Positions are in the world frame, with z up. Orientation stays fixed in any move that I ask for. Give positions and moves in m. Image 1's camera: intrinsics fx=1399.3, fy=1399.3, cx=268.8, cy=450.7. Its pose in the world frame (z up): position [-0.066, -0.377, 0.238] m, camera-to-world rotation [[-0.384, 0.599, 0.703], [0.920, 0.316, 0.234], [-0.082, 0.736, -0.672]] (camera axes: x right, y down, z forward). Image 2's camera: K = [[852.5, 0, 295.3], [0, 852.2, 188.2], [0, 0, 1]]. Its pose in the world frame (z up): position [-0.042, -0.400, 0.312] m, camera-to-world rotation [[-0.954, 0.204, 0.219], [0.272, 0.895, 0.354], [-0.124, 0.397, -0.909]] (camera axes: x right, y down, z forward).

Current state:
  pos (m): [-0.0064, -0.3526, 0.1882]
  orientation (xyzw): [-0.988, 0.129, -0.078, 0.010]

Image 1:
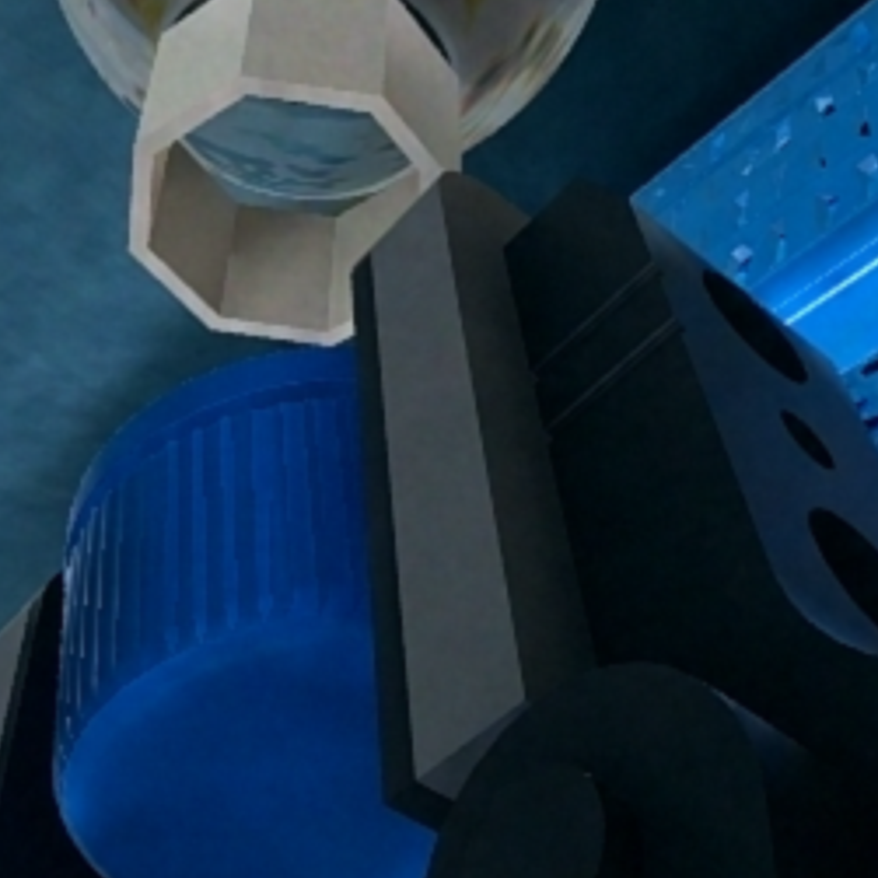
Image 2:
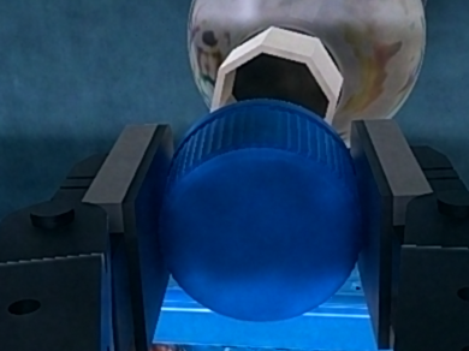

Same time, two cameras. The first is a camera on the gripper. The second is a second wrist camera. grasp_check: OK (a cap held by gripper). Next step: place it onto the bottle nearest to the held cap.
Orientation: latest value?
[-0.988, 0.129, -0.078, 0.010]
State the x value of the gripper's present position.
-0.0064
